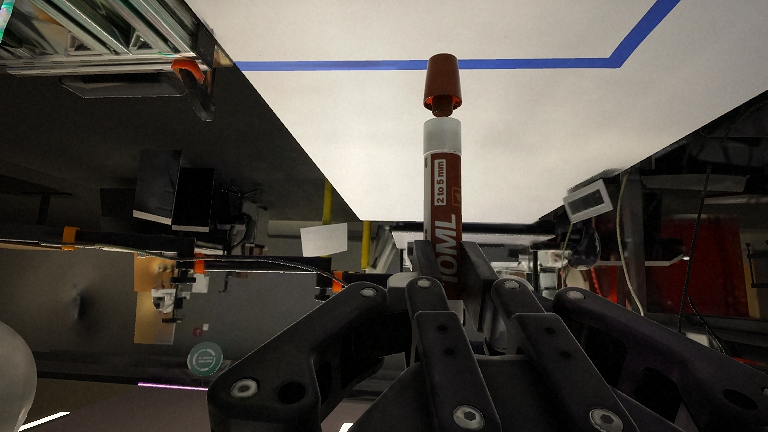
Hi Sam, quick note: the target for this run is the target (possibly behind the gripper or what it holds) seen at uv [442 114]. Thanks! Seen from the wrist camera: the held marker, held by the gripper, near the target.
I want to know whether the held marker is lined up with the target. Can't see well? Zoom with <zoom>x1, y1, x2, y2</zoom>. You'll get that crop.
<zoom>370, 60, 510, 200</zoom>
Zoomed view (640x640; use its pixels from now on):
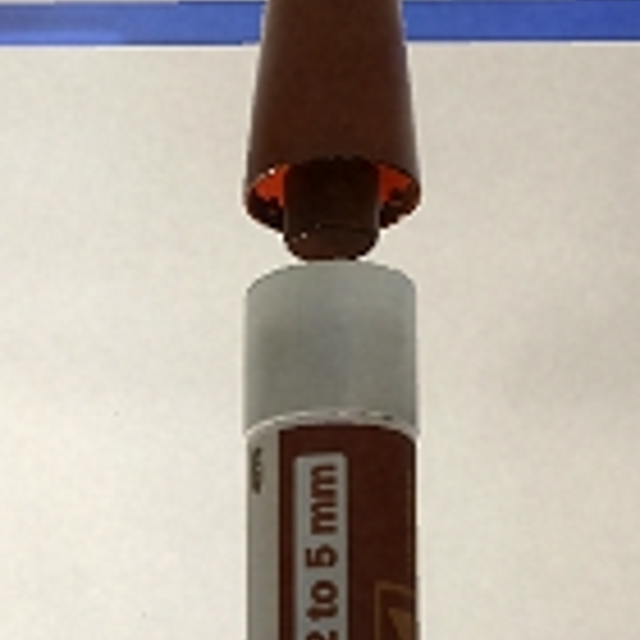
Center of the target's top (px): (331, 247)
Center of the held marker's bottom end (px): (329, 293)
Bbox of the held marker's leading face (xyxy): [244, 258, 417, 326]
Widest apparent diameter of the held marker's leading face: 173 px
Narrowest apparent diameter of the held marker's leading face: 68 px
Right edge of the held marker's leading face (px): (416, 290)
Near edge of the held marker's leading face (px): (330, 258)
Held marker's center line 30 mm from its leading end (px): (331, 574)
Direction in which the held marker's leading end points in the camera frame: [0.02, -0.99, 0.17]
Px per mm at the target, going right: 9.5
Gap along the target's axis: 6.8 mm
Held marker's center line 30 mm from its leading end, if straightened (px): (328, 573)
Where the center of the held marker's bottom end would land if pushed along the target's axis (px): (330, 233)
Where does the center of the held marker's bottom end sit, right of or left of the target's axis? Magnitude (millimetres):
Left, 0.1 mm
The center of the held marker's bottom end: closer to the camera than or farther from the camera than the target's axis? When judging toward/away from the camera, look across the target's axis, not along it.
Closer
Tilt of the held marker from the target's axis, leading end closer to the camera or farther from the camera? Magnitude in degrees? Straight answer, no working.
Closer, 1 degree
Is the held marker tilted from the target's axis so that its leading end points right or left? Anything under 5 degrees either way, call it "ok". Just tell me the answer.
ok
